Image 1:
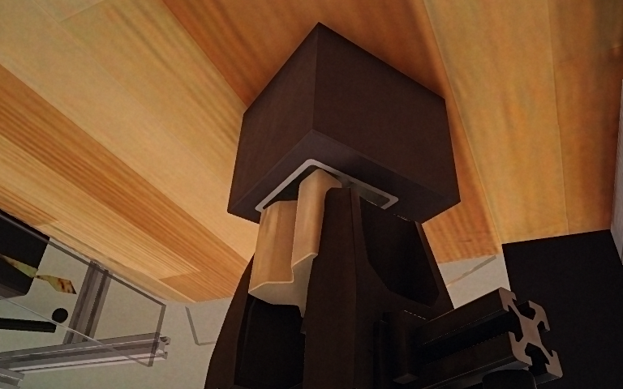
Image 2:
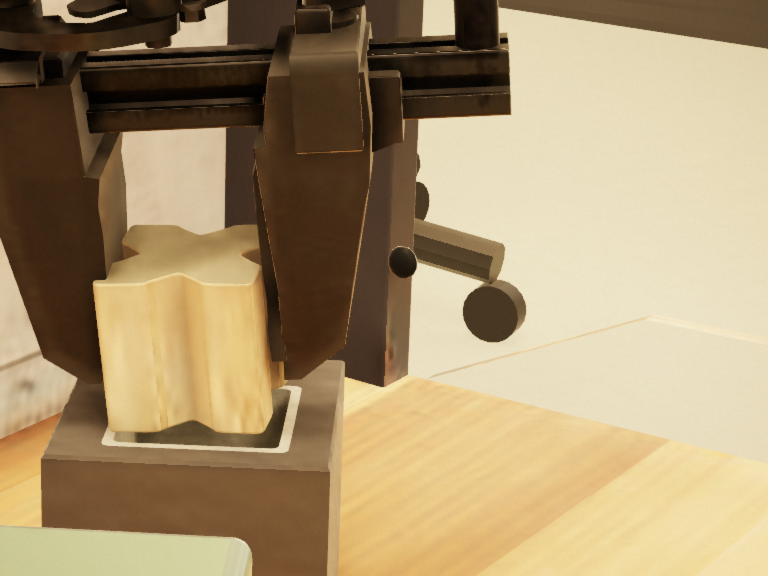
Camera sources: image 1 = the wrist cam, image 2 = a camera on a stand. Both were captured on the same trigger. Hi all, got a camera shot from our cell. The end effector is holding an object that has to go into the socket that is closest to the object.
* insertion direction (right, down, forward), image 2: [-0.04, 0.95, 0.31]
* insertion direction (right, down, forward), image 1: [0.05, -0.83, 0.56]

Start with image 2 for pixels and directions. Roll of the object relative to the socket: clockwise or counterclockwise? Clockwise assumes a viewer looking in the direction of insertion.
clockwise

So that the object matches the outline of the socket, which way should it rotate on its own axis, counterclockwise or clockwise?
counterclockwise

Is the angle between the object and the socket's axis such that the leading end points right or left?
right

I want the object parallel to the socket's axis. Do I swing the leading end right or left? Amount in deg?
left, 5.5 deg
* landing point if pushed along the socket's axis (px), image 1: (323, 203)
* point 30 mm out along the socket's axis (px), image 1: (320, 310)
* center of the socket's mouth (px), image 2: (205, 414)
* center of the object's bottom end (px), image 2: (203, 399)
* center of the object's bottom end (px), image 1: (323, 212)
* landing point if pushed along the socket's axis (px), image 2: (203, 415)
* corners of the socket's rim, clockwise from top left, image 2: (135, 382), (291, 389), (279, 449), (112, 441)
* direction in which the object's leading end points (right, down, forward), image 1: [0.06, -0.75, 0.66]
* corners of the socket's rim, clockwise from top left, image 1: (260, 208), (311, 163), (392, 199), (334, 237)
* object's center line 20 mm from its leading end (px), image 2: (192, 281)
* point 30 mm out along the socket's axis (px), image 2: (207, 233)

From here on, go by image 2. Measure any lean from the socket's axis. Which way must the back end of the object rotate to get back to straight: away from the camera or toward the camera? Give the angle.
Away from the camera, 4.1°
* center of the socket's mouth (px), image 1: (324, 204)
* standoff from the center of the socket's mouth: 3 mm
